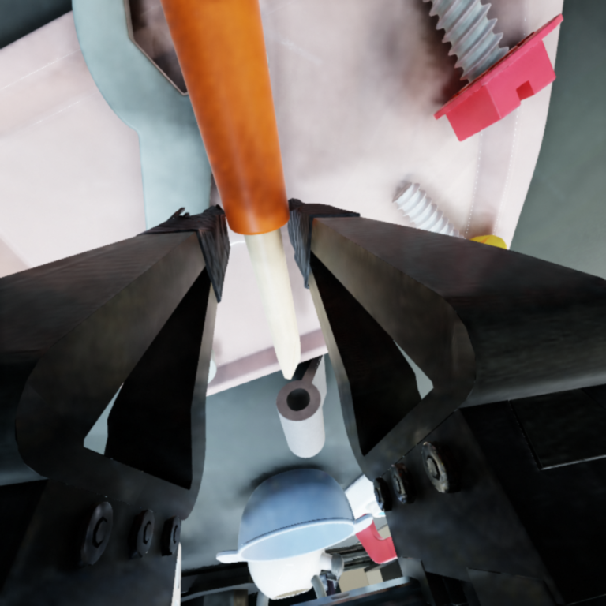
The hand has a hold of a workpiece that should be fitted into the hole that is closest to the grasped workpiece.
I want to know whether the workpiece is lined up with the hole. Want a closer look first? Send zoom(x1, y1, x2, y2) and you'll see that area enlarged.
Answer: zoom(210, 290, 370, 450)
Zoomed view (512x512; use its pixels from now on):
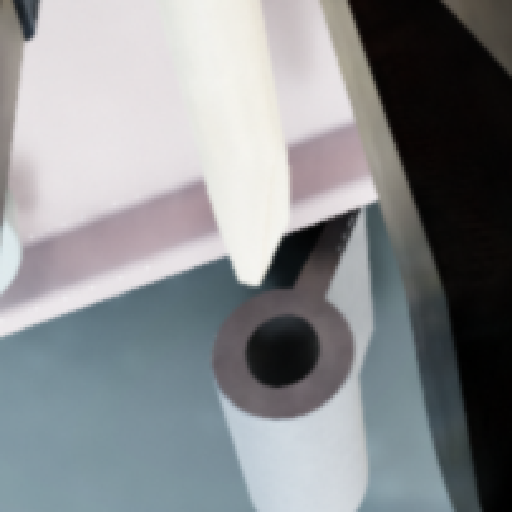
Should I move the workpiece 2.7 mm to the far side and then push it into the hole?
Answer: Not yet. That move goes the wrong way. Shift the workpiece 2.7 mm to the near side. Then push it straight in.
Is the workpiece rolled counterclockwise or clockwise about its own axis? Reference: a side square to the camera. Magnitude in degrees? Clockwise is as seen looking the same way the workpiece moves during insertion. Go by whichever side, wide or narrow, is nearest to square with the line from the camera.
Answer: 33° clockwise
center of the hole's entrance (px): [282, 349]
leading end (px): [264, 252]
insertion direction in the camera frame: [0.10, 0.78, 0.62]
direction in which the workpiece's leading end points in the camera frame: [0.11, 0.77, 0.63]
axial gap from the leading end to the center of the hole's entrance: 23.8 mm
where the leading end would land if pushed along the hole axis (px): [281, 336]
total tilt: 1°
